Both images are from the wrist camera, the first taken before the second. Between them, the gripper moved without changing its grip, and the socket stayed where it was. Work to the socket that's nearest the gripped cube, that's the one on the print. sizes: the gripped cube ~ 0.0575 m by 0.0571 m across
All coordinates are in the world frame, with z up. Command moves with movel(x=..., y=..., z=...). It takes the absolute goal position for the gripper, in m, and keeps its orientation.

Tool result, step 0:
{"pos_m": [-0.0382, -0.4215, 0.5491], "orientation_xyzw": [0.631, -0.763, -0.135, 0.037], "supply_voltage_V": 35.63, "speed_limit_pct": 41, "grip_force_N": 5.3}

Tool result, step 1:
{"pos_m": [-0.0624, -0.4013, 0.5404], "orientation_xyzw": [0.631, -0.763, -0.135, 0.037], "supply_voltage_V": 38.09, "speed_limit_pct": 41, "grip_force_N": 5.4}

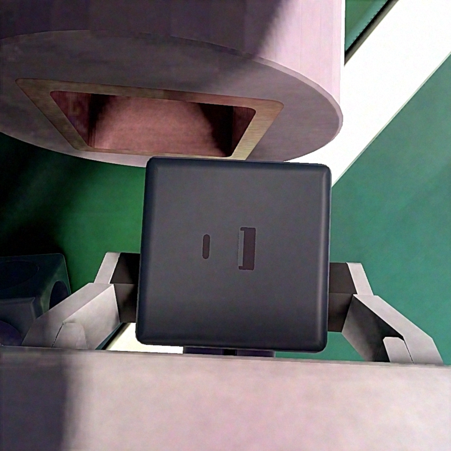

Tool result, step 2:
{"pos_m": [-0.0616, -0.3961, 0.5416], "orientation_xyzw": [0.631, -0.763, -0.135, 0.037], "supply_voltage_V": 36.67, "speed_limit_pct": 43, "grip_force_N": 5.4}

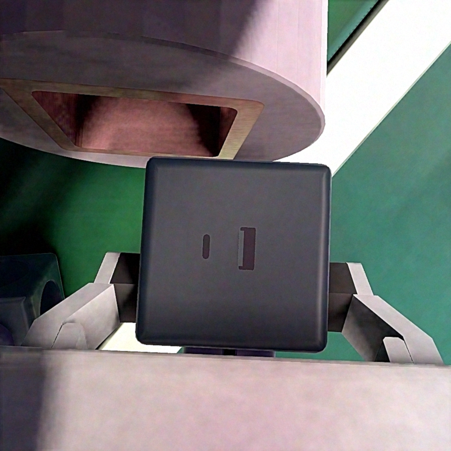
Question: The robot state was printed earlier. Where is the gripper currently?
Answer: [-0.0616, -0.3961, 0.5416]
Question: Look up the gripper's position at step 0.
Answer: [-0.0382, -0.4215, 0.5491]
